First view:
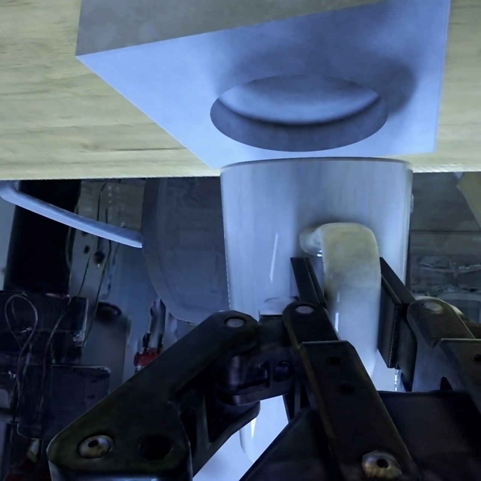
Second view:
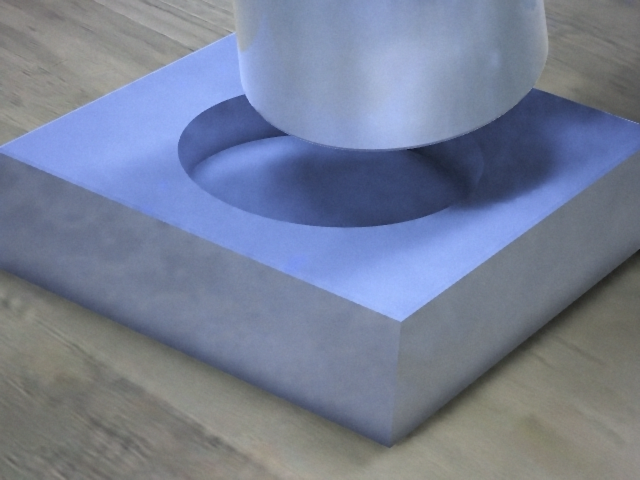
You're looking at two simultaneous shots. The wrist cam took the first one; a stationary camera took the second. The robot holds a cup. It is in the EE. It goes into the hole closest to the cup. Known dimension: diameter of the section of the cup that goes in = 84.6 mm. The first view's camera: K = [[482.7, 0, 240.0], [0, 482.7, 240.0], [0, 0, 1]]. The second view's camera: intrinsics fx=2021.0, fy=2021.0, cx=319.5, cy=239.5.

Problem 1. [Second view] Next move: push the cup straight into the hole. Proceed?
Not yet. Tilt the cup's rear end 9° to the right and 11° away from the viewer, pivoting on its leading end. Move the cup 15 mm to the left and 4 mm toward the viewer. Then guide it straight in.
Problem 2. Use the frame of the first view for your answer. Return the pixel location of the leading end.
(313, 166)
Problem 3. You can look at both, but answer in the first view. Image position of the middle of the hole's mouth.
(297, 120)
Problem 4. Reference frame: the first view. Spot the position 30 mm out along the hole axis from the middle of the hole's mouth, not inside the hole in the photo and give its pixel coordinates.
(295, 179)
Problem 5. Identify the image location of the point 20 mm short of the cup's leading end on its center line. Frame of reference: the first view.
(313, 211)
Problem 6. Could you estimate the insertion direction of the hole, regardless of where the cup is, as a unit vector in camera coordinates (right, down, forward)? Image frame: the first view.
[0.04, -0.98, 0.18]
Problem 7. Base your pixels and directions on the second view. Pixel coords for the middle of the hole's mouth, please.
(330, 151)
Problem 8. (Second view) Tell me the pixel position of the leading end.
(393, 57)
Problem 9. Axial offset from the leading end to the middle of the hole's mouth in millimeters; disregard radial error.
28 mm
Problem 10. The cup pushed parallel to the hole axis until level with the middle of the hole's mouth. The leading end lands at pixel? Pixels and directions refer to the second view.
(386, 149)
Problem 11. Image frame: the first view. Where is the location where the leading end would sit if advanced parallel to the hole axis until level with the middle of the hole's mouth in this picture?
(314, 107)
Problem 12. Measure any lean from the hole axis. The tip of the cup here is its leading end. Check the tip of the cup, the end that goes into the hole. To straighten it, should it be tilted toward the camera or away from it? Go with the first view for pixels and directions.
Away from it
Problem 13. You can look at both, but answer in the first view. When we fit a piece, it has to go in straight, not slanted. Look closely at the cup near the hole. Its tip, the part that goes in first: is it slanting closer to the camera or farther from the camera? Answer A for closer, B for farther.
A
